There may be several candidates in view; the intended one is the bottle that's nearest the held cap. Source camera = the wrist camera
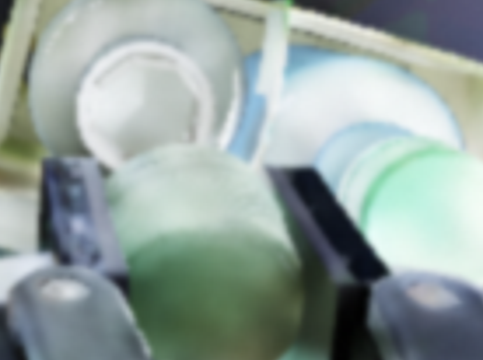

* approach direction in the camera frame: [0.09, -0.05, 0.99]
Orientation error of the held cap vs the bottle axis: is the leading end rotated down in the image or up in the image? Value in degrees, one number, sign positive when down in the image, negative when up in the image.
-22
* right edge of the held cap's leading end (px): (272, 221)
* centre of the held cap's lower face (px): (179, 224)
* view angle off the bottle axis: 6 degrees
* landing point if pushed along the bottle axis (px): (164, 181)
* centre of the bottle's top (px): (148, 116)
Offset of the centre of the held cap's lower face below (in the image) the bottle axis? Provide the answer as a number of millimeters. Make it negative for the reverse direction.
+10.8
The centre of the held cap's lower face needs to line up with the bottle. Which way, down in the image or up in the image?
up
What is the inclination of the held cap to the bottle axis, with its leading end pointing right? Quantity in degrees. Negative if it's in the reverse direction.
-6
